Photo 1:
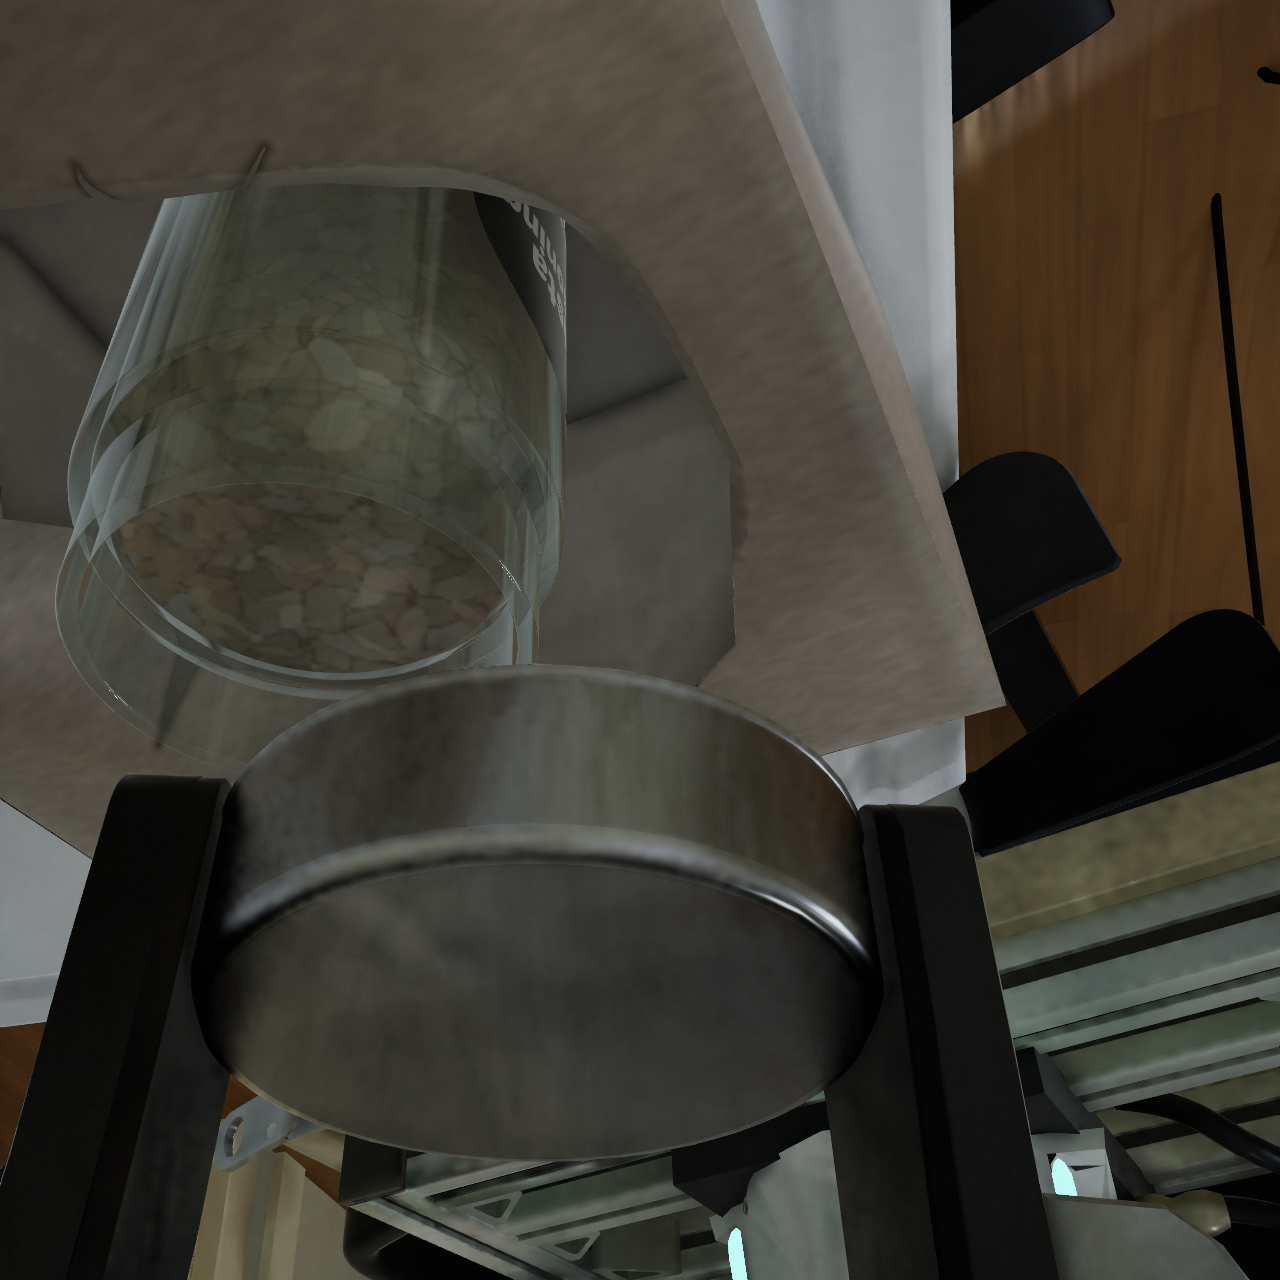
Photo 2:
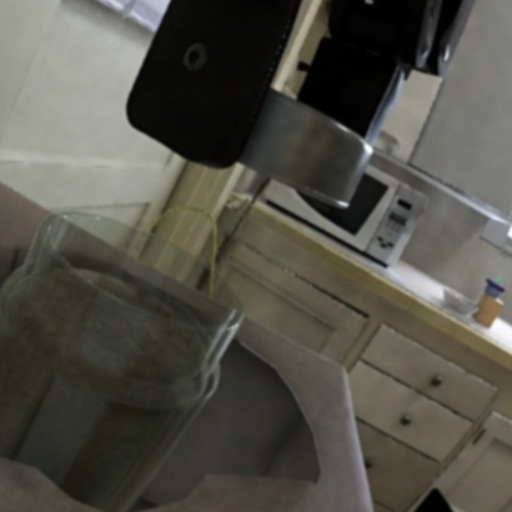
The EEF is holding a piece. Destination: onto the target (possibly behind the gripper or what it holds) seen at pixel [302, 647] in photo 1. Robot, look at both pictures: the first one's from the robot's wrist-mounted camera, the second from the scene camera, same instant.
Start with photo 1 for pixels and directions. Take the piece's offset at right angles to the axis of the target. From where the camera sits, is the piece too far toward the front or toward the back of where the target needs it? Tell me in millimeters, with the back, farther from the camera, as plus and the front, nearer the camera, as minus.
-5.3 mm
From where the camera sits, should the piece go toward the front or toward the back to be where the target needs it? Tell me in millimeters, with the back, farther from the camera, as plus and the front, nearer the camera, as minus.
+5.3 mm
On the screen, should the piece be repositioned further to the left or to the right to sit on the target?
It should be repositioned further to the left.
